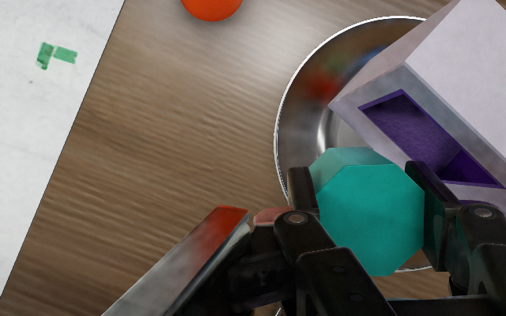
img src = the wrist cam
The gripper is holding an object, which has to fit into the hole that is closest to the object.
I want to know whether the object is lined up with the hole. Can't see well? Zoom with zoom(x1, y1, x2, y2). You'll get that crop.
zoom(206, 16, 506, 316)
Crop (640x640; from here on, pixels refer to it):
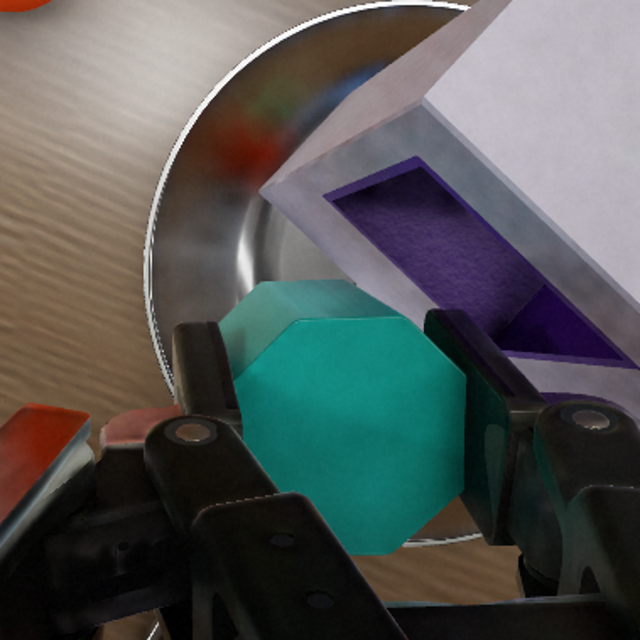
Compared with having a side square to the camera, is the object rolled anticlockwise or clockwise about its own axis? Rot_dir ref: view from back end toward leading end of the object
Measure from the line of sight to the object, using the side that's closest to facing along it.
Clockwise
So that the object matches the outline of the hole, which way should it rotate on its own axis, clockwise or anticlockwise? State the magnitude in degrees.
Anticlockwise, 3 degrees
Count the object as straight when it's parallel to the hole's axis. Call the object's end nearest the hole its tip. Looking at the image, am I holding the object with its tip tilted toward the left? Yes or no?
No
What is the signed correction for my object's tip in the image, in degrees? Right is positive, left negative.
-4°
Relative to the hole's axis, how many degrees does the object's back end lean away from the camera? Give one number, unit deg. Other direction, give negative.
10
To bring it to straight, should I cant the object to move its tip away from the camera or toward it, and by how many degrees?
Tip away from the camera, 10°
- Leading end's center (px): (404, 325)
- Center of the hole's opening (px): (458, 270)
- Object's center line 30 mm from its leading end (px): (275, 449)
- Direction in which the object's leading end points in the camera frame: [0.69, -0.71, -0.13]
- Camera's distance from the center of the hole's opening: 17.6 cm
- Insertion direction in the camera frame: [0.68, -0.73, 0.04]
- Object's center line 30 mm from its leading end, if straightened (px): (282, 457)
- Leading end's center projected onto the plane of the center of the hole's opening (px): (456, 268)
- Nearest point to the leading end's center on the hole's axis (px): (406, 327)
